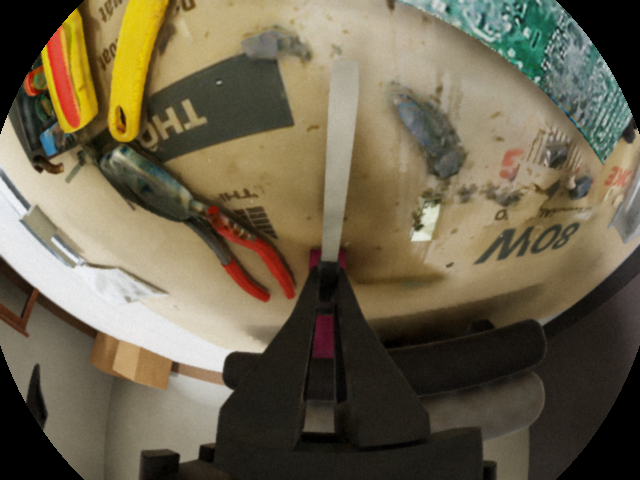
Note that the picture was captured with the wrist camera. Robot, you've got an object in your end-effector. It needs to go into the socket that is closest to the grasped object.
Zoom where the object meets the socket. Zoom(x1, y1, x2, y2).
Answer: zoom(270, 250, 370, 350)
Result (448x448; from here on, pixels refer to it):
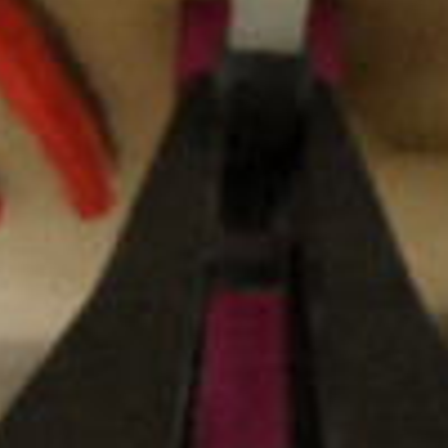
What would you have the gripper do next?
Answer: Move the object 2 mm away from the camera. Then guide it straight in.
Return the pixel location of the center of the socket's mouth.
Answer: [244, 256]
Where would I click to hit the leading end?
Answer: [248, 214]
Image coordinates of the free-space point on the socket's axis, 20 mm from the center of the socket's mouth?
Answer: [248, 195]
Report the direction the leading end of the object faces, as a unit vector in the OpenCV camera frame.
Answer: [-0.02, 0.63, 0.78]
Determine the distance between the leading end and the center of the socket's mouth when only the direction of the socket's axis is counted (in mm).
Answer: 19 mm
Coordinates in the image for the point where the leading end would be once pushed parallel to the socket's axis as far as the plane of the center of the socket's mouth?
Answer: [244, 270]
